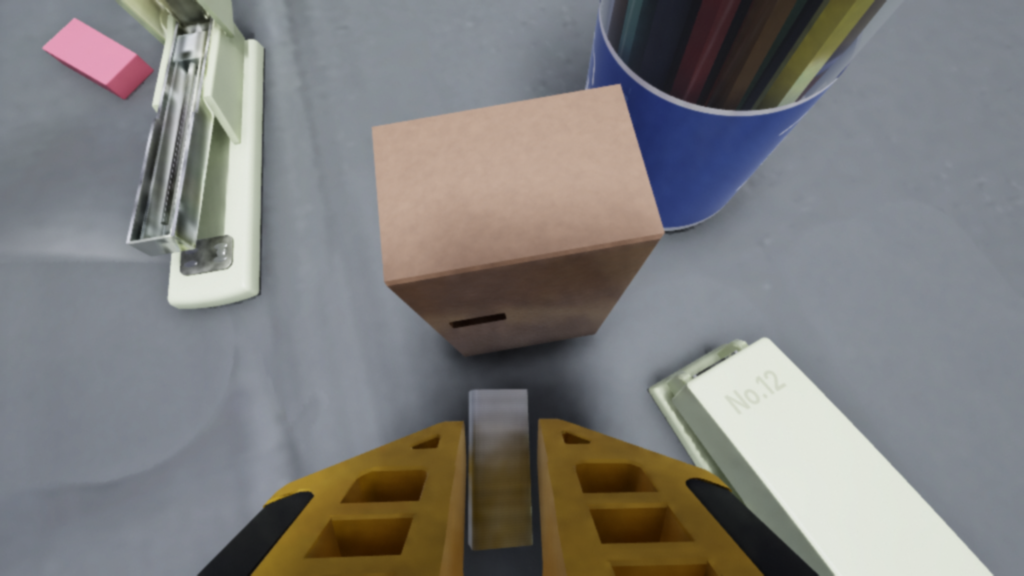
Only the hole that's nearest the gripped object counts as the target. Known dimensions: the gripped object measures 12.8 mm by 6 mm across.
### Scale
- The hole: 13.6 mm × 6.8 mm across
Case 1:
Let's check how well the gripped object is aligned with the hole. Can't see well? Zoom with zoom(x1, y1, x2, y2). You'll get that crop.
zoom(280, 236, 620, 576)
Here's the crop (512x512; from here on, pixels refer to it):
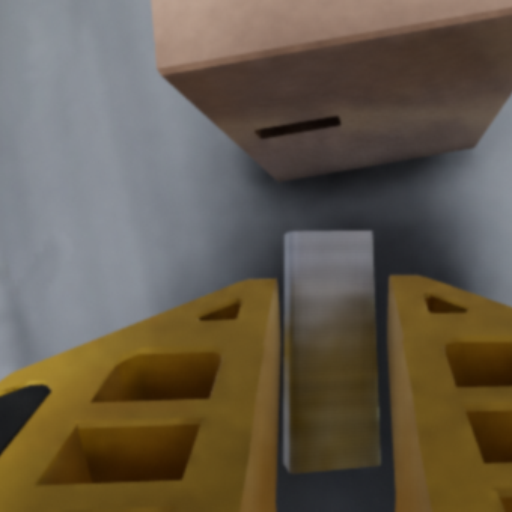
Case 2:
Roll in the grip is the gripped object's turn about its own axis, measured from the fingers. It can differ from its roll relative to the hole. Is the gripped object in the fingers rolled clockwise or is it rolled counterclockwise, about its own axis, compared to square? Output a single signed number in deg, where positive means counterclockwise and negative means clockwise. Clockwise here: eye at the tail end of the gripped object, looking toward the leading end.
-12.2
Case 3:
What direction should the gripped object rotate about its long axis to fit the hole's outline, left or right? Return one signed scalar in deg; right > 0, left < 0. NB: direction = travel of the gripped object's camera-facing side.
-16.7
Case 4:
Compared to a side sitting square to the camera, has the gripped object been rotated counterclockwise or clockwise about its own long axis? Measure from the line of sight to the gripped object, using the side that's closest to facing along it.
Clockwise
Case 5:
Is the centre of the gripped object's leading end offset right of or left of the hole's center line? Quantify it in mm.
Right, 2.2 mm
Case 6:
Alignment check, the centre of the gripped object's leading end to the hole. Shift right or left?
Left
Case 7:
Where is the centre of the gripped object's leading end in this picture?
x=328, y=232
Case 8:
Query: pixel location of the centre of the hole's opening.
x=298, y=127
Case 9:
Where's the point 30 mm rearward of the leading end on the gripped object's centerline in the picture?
x=331, y=452
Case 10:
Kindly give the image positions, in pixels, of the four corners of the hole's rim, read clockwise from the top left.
x=253, y=130, x=338, y=115, x=341, y=125, x=261, y=139
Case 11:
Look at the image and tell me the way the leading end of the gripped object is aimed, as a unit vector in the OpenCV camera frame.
[-0.03, -0.95, 0.30]
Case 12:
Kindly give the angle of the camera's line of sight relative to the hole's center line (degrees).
76.2°
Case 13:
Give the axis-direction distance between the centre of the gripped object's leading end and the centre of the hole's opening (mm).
17.1 mm
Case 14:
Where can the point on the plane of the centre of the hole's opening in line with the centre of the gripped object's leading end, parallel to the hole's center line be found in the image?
x=312, y=126
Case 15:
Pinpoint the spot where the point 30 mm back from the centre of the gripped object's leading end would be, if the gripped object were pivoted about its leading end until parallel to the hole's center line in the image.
x=361, y=448
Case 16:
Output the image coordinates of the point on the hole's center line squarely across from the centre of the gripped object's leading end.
x=314, y=234
